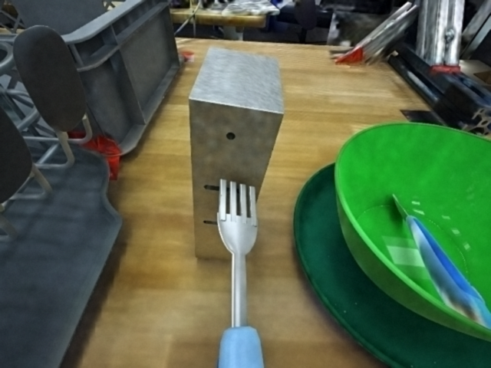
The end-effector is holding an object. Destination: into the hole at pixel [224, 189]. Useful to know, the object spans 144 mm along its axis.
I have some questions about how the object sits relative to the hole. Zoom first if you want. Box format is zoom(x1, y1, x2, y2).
zoom(140, 110, 360, 330)
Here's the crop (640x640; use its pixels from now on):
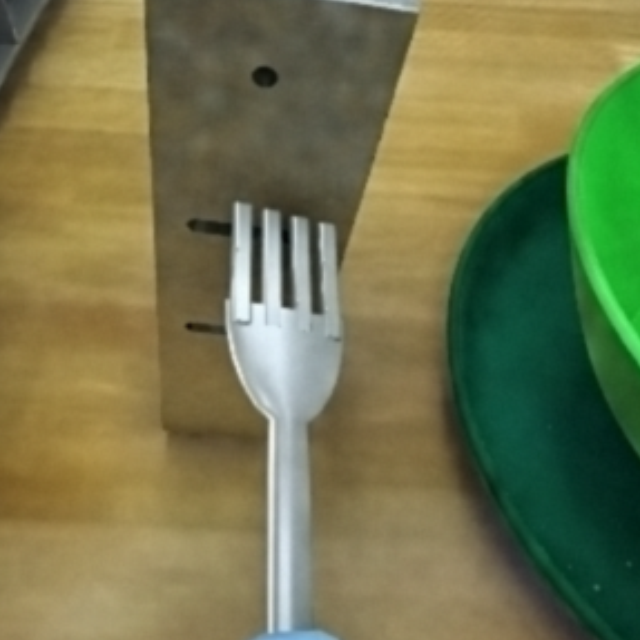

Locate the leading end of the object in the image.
x=285, y=213

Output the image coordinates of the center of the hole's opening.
x=245, y=231

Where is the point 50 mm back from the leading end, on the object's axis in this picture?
x=290, y=574

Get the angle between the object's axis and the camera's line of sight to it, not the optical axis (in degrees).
59°

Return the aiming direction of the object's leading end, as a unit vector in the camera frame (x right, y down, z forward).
[-0.03, -0.86, 0.52]

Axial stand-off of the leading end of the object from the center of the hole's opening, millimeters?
4 mm

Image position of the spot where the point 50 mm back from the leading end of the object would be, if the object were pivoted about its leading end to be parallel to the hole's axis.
x=253, y=561

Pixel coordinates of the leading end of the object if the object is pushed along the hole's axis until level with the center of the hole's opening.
x=287, y=195

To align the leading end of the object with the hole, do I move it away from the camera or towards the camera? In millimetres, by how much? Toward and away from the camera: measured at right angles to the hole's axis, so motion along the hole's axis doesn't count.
Away, 10 mm

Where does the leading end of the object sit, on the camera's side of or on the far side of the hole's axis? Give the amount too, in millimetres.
Camera's side, 10 mm

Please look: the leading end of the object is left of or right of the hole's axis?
Right

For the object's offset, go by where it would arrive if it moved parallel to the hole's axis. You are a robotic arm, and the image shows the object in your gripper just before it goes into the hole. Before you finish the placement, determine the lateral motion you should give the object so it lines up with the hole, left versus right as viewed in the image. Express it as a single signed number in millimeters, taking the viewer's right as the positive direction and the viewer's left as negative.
-6 mm

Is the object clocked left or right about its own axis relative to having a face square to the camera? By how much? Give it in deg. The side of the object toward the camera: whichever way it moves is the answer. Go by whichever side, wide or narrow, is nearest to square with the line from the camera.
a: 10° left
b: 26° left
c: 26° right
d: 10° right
c

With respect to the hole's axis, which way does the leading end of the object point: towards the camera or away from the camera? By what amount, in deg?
Towards, 10°

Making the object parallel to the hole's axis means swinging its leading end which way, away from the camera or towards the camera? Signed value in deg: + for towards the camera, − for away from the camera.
-10
